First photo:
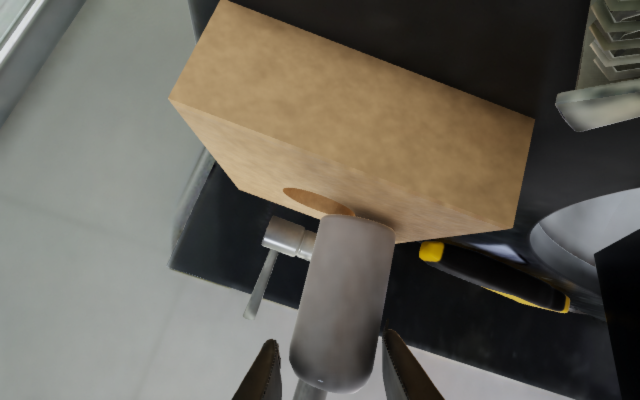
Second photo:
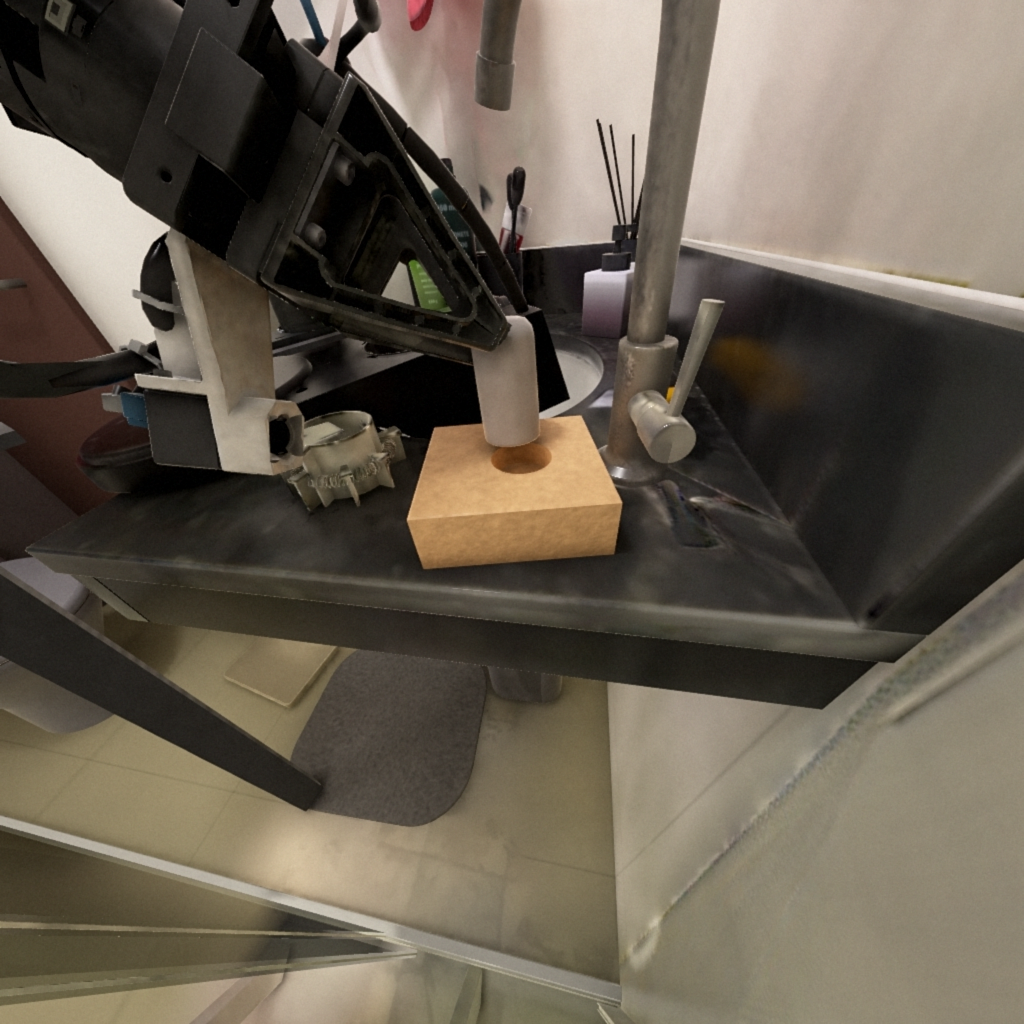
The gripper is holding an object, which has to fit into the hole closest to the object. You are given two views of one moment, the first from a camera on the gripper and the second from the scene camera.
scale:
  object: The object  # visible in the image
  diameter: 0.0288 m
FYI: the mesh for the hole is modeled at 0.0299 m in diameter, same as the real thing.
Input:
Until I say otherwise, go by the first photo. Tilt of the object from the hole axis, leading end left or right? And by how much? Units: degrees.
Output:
Left, 6°
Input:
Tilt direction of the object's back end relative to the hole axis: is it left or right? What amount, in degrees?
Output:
Right, 6°
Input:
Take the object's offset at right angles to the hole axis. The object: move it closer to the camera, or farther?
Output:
Farther
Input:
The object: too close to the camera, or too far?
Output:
Too close
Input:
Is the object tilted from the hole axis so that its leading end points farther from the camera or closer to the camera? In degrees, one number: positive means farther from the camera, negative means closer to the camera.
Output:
1
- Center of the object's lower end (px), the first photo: (358, 224)
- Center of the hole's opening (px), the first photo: (318, 203)
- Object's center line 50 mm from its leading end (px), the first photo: (328, 366)
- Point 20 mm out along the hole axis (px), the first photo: (300, 252)
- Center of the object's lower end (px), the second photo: (512, 436)
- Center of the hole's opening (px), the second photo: (521, 457)
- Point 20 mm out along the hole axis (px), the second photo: (518, 418)
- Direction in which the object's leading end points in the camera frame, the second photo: [0.11, 0.83, 0.55]
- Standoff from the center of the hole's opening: 2.7 mm
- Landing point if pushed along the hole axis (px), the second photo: (513, 441)
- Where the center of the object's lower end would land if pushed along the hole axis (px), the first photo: (360, 217)
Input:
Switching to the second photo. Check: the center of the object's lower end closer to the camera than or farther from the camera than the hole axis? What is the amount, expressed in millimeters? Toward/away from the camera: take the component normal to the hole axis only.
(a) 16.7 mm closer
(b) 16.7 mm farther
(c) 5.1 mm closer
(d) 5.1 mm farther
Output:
b
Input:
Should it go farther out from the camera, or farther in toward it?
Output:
Farther in toward the camera, 16.7 mm.
